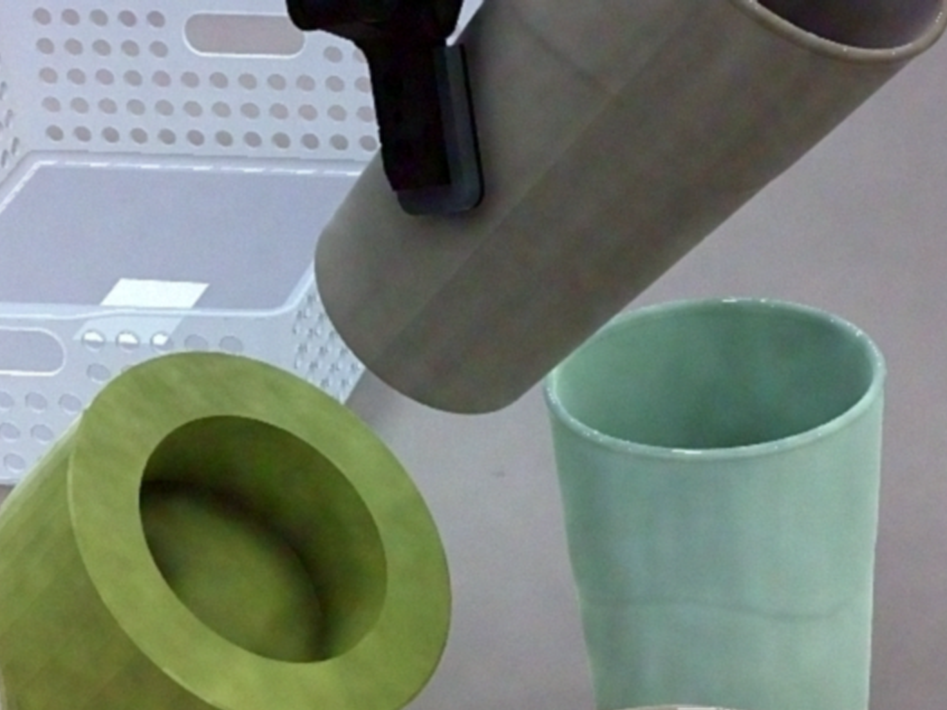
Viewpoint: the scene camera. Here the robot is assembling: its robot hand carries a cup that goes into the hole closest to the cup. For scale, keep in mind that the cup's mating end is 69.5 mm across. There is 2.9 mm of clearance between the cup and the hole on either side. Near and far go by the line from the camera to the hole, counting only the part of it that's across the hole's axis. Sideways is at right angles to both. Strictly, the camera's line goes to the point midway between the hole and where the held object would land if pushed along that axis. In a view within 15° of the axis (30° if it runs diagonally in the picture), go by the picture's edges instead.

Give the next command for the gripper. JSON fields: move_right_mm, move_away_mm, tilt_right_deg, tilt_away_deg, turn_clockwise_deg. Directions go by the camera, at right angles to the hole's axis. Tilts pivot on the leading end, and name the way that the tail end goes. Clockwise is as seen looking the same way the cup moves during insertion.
{"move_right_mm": 12.0, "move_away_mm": -3.7, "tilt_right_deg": 2, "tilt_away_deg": -2, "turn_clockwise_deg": 0}

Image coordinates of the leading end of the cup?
(424, 309)

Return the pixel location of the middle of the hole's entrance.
(265, 537)

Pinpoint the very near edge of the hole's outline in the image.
(191, 613)

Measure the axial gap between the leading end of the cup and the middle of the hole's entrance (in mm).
95

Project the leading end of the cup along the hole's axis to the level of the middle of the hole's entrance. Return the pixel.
(240, 498)

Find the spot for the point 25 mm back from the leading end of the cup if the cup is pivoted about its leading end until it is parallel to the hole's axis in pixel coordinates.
(477, 254)
